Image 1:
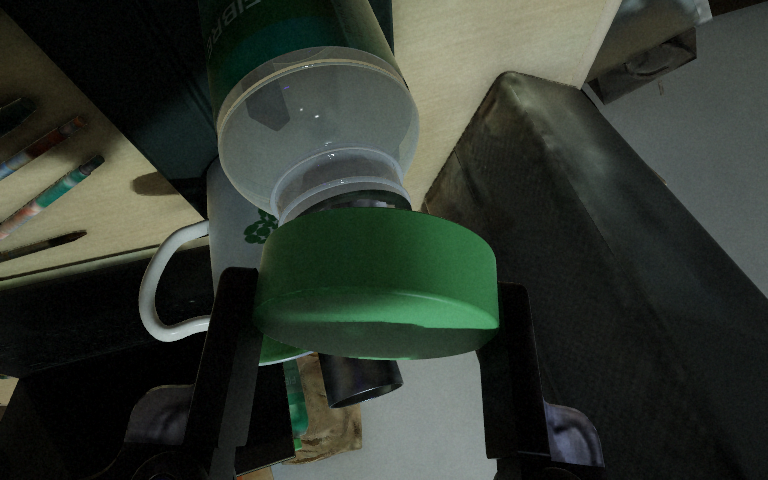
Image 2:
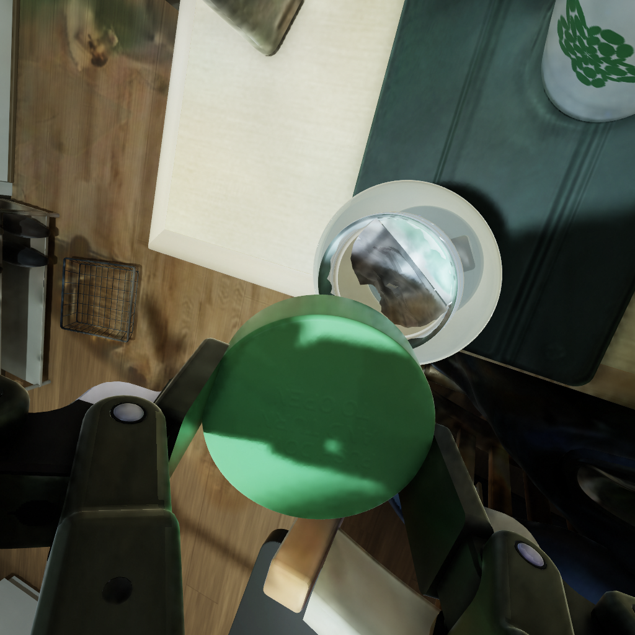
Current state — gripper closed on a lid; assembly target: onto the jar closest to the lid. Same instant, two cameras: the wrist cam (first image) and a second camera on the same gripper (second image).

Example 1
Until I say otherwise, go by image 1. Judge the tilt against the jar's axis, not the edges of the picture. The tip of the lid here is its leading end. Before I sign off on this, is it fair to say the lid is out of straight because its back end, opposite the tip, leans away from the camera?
No

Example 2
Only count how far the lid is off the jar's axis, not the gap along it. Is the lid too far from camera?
No

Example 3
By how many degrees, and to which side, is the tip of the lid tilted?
20° to the right

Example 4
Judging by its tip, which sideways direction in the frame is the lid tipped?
Right

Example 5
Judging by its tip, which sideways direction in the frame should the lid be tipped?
Left

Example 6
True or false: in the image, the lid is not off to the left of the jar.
True

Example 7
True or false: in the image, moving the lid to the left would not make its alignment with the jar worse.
True
